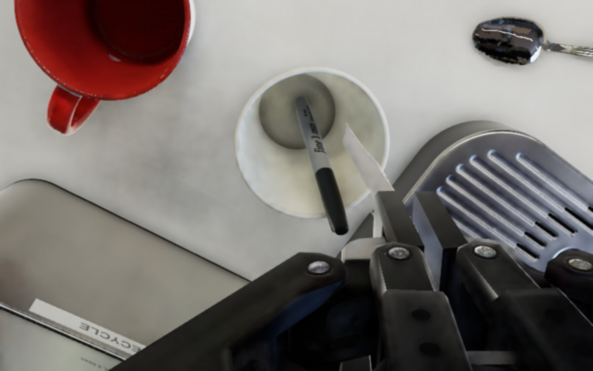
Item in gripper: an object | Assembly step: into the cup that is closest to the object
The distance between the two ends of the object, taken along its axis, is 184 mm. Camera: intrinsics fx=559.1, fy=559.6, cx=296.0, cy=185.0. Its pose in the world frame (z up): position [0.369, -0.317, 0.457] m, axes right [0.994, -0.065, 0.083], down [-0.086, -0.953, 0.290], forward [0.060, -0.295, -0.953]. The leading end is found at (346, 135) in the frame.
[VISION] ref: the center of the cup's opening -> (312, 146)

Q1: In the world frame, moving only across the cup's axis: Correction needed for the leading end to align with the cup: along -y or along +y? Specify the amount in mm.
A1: 4.7 mm -y
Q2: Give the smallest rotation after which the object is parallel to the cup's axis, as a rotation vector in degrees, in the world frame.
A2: [2, 4, 0]
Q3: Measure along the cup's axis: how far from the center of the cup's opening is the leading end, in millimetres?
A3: Unclear from nearly end-on: about 0 to 7 mm. A side view would help.
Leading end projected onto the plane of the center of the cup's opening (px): (346, 135)
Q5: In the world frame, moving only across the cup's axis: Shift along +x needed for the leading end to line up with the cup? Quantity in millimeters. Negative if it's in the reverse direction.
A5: -19.5
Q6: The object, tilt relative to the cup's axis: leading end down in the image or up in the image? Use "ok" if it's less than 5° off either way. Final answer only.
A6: ok
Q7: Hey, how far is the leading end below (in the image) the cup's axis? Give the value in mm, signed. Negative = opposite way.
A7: -5.9
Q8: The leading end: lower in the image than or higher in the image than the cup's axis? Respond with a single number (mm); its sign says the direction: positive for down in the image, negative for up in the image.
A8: -5.9
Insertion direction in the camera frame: [-0.08, -0.29, 0.95]
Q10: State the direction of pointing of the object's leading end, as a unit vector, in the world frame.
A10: [0.07, -0.04, -1.00]
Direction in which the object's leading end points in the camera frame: [-0.01, -0.26, 0.97]
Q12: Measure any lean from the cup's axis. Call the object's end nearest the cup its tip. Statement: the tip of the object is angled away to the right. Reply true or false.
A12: true
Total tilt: 4°
